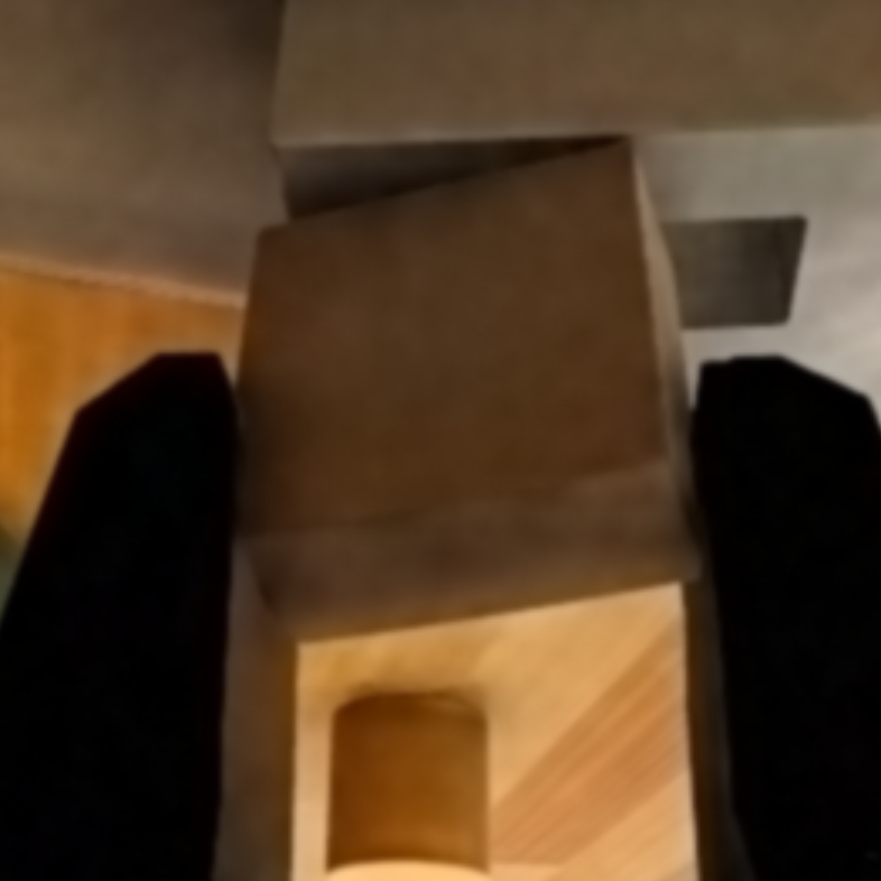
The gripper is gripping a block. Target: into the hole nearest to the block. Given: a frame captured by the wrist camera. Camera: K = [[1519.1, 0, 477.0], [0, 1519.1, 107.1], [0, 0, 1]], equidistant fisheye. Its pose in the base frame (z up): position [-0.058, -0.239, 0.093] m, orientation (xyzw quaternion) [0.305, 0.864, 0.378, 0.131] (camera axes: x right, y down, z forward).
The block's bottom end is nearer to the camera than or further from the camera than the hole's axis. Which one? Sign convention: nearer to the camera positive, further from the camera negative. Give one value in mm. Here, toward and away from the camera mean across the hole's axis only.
7.7
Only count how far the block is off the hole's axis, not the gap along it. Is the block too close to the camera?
Yes.
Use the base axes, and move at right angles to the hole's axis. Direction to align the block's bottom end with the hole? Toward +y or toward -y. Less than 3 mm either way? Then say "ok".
+y
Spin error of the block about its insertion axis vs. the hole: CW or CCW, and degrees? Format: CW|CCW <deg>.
CCW 15
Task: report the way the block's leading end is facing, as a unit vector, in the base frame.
[0.08, 0.10, -0.99]
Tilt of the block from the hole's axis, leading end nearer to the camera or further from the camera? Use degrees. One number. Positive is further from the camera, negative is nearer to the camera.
7
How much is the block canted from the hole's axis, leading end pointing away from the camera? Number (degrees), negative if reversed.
7
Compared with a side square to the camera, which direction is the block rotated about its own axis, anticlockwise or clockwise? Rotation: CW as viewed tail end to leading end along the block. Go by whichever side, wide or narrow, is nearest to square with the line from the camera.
anticlockwise
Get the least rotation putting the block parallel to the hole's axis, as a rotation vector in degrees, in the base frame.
[-6, 4, 0]
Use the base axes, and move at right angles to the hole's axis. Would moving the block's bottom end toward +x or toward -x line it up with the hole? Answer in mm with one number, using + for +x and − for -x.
-4.9
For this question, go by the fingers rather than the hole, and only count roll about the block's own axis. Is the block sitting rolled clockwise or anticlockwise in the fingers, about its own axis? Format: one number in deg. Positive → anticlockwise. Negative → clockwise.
15
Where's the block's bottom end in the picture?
[466, 246]
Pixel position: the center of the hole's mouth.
[613, 281]
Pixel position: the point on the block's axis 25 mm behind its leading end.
[464, 514]
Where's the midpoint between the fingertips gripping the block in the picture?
[479, 428]
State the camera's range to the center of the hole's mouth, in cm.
12.4 cm
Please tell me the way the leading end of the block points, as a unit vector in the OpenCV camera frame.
[0.00, -0.64, 0.77]
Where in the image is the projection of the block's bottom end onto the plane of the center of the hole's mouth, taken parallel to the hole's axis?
[466, 228]
